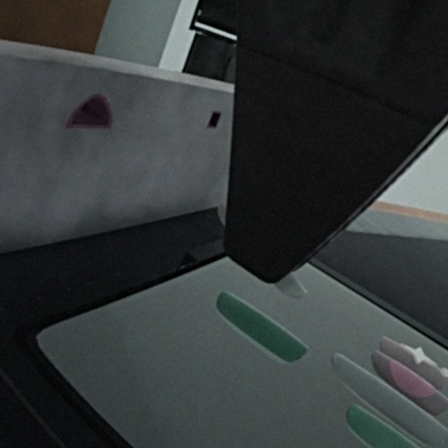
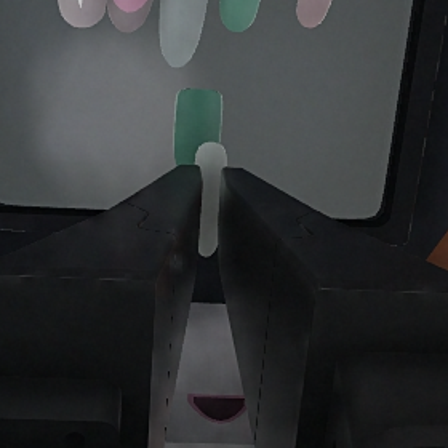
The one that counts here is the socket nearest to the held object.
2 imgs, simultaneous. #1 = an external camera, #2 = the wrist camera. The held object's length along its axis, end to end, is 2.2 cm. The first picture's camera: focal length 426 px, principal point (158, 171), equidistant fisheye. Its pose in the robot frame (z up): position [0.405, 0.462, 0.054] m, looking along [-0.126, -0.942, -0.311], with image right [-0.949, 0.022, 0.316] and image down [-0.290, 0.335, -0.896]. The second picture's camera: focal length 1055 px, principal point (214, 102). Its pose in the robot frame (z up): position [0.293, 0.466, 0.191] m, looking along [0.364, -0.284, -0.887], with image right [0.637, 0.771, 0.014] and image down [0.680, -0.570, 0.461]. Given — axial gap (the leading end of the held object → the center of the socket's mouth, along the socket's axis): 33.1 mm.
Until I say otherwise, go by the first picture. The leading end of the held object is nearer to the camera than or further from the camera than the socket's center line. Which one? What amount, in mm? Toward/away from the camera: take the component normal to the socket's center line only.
6.0 mm further

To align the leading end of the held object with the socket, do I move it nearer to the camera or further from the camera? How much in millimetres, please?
6.0 mm nearer

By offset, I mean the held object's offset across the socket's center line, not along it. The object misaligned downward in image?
Yes

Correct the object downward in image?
No

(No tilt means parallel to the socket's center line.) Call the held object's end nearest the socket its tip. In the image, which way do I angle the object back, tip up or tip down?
Tip down
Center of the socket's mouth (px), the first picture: (93, 111)
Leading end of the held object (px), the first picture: (220, 205)
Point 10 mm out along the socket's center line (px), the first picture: (125, 128)
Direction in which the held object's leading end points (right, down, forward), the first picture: [-0.60, -0.67, 0.45]
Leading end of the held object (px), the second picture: (205, 255)
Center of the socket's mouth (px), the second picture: (219, 409)
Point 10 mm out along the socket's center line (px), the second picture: (222, 370)
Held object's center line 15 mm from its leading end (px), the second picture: (210, 178)
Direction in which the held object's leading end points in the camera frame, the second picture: [-0.05, 0.98, 0.20]
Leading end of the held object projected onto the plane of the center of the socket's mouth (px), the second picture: (196, 390)
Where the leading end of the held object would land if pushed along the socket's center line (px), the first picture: (102, 133)
